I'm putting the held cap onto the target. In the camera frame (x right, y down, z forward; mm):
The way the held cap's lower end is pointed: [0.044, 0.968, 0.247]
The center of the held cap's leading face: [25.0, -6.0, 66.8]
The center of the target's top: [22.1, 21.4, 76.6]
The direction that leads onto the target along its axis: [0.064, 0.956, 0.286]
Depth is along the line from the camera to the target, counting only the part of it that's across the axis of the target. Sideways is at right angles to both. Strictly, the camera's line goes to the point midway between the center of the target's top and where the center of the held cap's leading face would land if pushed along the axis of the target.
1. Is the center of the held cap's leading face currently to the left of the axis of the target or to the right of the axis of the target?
Right
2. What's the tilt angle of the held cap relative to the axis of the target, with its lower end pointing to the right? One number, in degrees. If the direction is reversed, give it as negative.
0
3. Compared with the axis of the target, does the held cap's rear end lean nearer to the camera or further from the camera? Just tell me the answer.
Further
